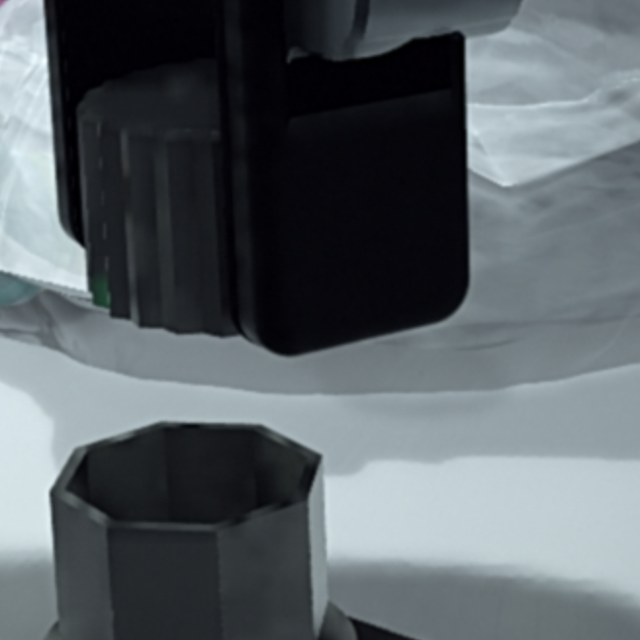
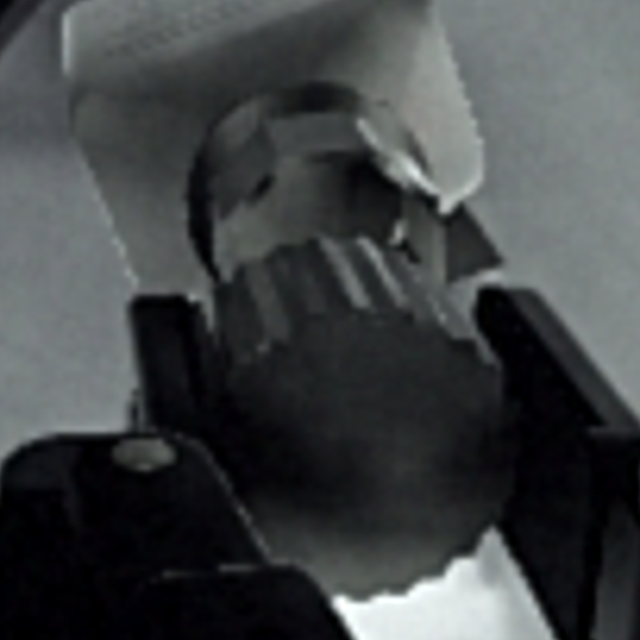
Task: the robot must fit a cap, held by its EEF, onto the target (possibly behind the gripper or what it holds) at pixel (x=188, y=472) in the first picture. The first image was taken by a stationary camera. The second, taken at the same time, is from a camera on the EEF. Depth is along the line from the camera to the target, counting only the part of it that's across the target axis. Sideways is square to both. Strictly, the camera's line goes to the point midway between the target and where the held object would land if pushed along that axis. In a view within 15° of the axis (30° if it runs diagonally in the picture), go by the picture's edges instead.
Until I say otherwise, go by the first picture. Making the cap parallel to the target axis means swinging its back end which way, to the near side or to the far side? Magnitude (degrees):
Near side, 1°
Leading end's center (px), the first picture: [258, 279]
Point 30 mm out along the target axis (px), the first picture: [172, 181]
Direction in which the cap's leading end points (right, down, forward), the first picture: [0.06, 0.97, 0.23]
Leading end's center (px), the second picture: [322, 378]
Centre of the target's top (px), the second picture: [334, 255]
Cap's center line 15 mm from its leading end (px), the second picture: [351, 444]
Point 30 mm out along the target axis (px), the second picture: [388, 363]
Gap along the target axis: 20.1 mm
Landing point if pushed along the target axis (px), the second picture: [293, 305]
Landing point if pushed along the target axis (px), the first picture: [267, 473]

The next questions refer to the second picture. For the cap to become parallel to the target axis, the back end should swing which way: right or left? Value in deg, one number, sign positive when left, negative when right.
1

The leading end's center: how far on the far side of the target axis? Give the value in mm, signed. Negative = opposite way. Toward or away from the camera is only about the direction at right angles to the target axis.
3.9
